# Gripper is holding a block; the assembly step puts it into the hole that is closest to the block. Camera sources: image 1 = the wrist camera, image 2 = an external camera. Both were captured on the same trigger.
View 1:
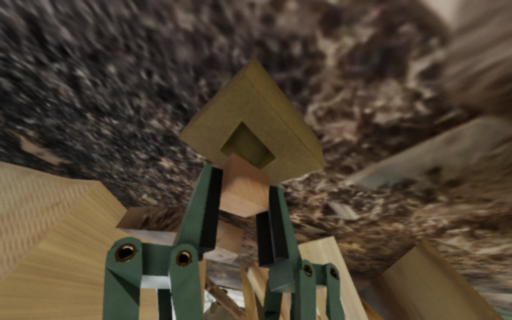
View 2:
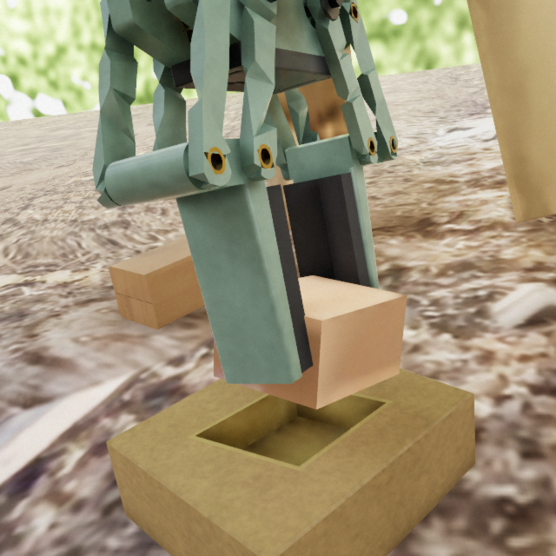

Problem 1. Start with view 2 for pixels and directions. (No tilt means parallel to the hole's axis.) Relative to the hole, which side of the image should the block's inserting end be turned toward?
Right
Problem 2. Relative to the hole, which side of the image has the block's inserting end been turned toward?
Left
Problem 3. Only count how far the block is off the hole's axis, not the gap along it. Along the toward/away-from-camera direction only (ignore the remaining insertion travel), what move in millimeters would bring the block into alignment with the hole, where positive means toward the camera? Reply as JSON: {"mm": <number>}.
{"mm": -1.5}
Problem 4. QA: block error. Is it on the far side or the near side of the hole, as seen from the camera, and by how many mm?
Near side, 1.5 mm
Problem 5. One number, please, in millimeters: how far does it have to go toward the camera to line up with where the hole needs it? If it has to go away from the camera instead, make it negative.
-1.5 mm
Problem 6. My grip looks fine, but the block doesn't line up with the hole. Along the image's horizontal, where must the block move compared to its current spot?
To the left of it.
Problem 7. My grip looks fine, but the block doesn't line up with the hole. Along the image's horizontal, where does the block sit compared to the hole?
To the right of it.
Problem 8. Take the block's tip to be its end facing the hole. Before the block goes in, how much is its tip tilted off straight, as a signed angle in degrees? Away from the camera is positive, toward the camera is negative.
-5°
